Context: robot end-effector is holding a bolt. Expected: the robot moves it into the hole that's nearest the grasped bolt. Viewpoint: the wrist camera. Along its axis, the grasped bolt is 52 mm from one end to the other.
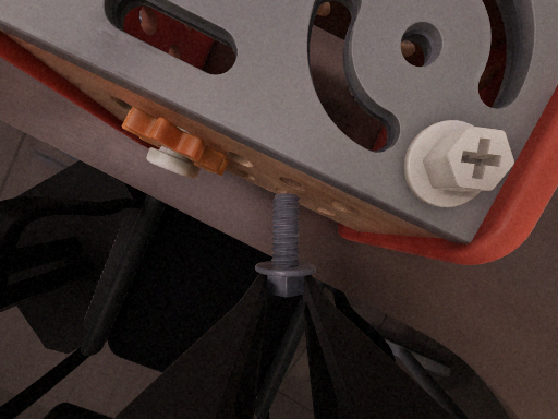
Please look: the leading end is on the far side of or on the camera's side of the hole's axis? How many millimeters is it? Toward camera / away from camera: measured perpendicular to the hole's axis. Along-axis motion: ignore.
Unclear from this view: somewhere between 5.0 mm to the camera's side and 6.0 mm to the far side. A closer look or another angle would help.
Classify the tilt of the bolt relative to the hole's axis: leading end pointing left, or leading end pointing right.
Left
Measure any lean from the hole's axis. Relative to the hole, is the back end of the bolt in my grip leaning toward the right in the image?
Yes
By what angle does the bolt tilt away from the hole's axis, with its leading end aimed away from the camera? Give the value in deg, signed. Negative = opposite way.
2
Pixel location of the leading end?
(287, 195)
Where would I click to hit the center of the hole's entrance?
(292, 184)
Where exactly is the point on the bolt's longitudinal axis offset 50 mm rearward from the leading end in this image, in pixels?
(286, 286)
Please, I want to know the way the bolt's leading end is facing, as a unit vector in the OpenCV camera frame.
[0.02, -0.99, 0.13]
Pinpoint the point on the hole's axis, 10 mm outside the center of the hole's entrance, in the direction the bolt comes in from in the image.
(286, 199)
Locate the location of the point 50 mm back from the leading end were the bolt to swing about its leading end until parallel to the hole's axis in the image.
(250, 278)
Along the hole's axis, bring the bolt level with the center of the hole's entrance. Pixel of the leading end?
(292, 182)
